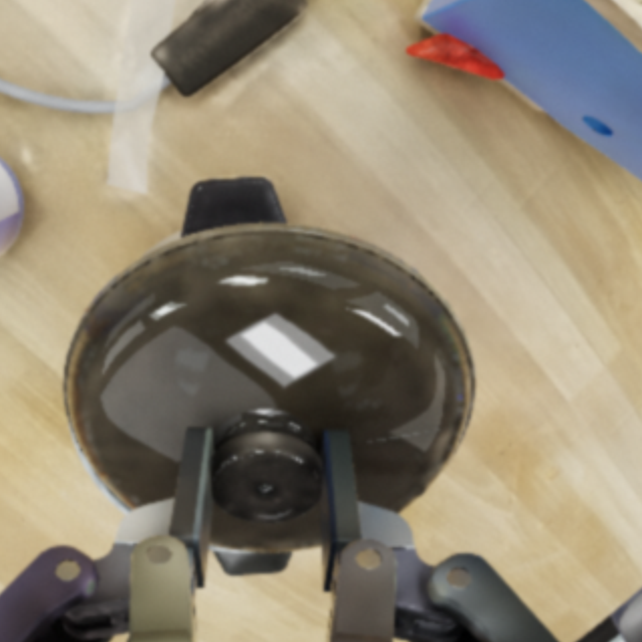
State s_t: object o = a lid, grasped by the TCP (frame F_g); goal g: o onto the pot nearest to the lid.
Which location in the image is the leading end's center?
(269, 412)
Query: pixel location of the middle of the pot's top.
(246, 417)
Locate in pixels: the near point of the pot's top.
(223, 238)
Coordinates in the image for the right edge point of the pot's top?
(425, 391)
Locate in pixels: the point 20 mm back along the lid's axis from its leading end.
(268, 459)
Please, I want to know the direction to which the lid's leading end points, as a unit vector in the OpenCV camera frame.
[0.06, -0.41, 0.91]
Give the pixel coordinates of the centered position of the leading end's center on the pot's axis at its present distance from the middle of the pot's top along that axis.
(249, 448)
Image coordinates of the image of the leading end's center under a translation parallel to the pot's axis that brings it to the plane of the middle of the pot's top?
(264, 384)
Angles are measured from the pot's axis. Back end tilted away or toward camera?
away
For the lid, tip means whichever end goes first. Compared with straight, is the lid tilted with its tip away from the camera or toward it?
It's tilted with its tip toward the camera.
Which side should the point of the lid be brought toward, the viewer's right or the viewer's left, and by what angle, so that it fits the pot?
The viewer's left, 6°
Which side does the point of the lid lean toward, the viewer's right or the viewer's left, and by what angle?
The viewer's right, 6°
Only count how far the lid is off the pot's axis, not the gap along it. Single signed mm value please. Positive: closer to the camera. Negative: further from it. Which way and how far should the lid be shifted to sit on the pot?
-11.9
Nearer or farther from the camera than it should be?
nearer
